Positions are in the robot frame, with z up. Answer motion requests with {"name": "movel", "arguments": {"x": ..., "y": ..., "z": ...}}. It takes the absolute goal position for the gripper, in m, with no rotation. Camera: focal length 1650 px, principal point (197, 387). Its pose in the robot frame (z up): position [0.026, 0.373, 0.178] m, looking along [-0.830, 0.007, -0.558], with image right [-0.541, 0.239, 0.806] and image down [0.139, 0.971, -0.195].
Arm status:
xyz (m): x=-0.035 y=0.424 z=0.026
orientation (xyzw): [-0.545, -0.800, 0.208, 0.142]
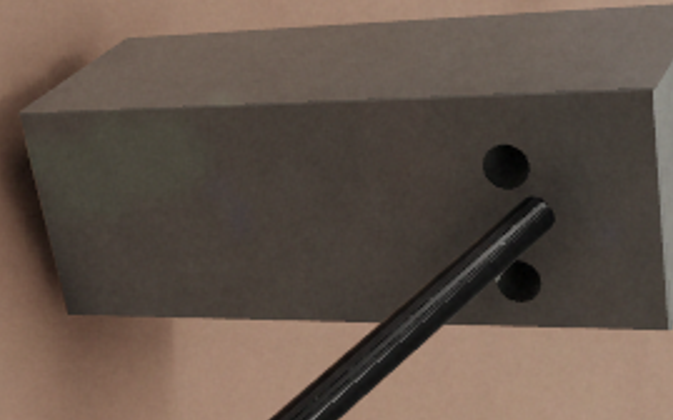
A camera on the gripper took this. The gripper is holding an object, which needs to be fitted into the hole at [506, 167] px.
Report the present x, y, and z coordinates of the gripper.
x=-0.035 y=0.424 z=0.026
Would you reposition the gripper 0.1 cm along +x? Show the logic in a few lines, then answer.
Now at x=-0.035 y=0.424 z=0.026
Move by x=0.001 y=0.000 z=0.000
x: -0.035 + 0.001 = -0.034
y: 0.424 + 0.000 = 0.424
z: 0.026 + 0.000 = 0.026
Final answer: {"name": "movel", "arguments": {"x": -0.034, "y": 0.424, "z": 0.026}}
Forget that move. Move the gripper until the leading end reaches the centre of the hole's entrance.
{"name": "movel", "arguments": {"x": -0.037, "y": 0.416, "z": 0.022}}
